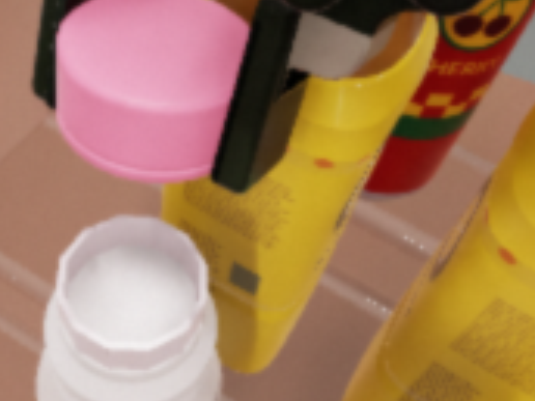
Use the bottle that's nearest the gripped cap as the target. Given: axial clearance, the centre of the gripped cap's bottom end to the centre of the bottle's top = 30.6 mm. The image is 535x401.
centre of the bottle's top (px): [133, 278]
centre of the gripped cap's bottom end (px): [155, 117]
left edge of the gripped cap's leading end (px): [57, 109]
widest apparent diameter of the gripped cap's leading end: 194 px
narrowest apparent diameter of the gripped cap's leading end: 126 px
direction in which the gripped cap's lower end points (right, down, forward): [-0.14, 0.69, 0.71]
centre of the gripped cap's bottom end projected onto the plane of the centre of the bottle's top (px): [150, 198]
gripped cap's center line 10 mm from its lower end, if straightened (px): [157, 83]
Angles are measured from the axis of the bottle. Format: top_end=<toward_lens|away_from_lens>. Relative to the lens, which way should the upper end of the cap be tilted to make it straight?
top_end=toward_lens
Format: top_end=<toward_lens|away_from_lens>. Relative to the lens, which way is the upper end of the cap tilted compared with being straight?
top_end=away_from_lens
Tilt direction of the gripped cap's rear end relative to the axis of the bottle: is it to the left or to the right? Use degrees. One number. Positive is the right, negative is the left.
1
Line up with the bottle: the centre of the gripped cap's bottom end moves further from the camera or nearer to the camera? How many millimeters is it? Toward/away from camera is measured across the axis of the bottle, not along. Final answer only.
22 mm nearer
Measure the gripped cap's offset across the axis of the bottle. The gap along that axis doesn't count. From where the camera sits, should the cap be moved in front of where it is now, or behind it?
in front
